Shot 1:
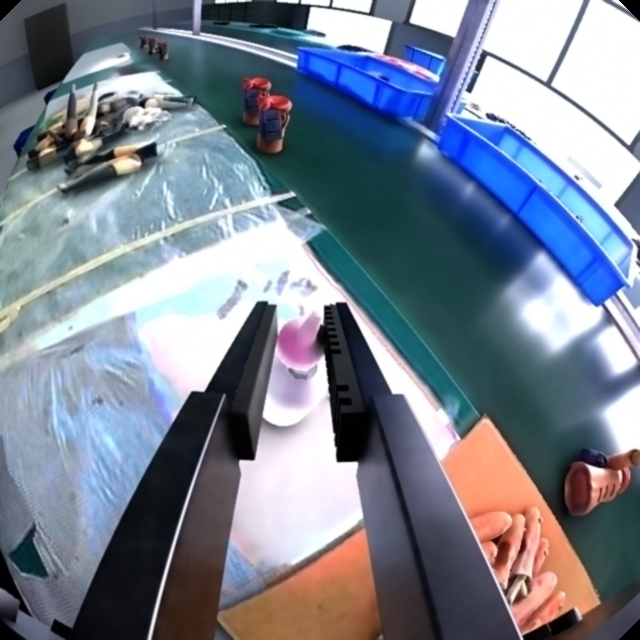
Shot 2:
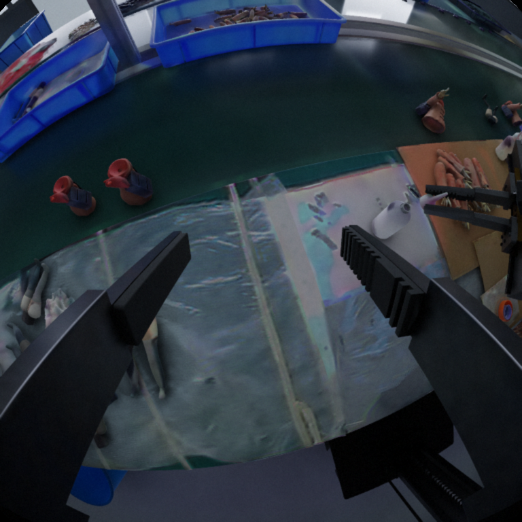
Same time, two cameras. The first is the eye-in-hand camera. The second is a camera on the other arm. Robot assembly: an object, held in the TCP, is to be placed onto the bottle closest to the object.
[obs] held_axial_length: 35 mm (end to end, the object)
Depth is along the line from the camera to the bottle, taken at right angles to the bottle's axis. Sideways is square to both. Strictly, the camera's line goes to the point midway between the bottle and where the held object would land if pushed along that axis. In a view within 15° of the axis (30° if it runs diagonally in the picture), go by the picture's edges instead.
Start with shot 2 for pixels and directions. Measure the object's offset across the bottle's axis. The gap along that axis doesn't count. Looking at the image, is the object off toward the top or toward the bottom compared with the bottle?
It's off toward the bottom of the image.

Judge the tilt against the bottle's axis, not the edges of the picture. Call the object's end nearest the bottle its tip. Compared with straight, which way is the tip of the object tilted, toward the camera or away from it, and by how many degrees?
Toward the camera, 9°

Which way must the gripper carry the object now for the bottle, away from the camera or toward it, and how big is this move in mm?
Toward the camera, 2 mm.

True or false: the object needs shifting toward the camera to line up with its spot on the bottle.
True

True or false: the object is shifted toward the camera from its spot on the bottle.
False

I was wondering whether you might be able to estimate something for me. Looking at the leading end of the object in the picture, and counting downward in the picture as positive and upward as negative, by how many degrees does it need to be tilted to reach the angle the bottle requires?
+8°

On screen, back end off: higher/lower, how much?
Lower, 8°

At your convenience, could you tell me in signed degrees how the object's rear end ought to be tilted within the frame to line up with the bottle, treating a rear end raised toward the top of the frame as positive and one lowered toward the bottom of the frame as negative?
+8°
